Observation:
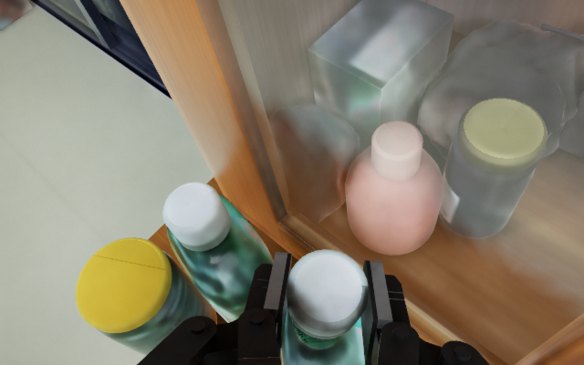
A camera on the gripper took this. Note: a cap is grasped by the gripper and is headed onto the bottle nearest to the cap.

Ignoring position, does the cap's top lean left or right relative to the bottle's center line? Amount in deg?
6 degrees right
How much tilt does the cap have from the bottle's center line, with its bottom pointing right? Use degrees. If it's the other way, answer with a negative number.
-6
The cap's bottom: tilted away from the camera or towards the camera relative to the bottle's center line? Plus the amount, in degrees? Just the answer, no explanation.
8 degrees away
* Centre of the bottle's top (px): [315, 311]
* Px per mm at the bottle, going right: 2.3
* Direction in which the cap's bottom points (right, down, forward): [0.00, 0.42, 0.91]
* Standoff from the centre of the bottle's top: 14 mm
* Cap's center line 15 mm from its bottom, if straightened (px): [320, 288]
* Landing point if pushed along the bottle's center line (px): [326, 310]
